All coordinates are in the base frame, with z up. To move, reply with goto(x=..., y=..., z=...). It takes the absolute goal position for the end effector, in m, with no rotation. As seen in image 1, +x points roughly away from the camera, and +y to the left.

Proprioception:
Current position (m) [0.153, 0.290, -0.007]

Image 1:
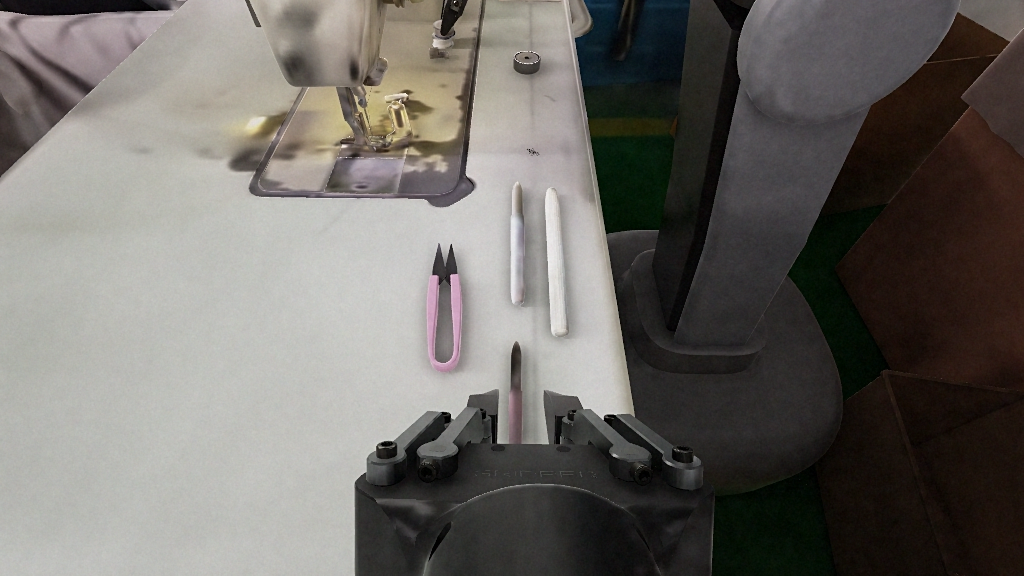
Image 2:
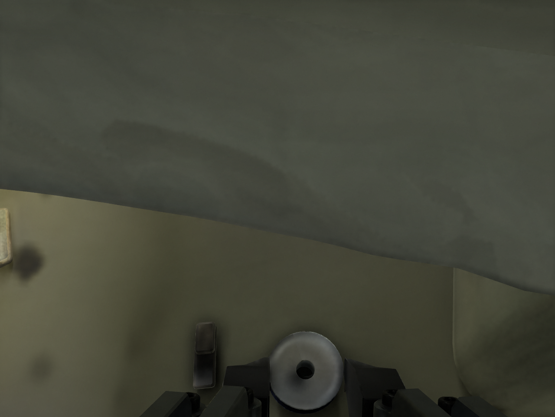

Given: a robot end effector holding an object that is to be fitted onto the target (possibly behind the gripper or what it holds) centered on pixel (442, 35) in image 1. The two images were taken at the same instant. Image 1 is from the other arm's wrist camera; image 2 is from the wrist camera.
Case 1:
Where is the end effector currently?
[0.153, 0.290, -0.007]
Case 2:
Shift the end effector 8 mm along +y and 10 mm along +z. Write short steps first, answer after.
Now at [0.153, 0.290, -0.007]
Move by [0.000, 0.008, 0.010]
x: 0.153 + 0.000 = 0.153
y: 0.290 + 0.008 = 0.298
z: -0.007 + 0.010 = 0.003
=> goto(x=0.153, y=0.298, z=0.003)
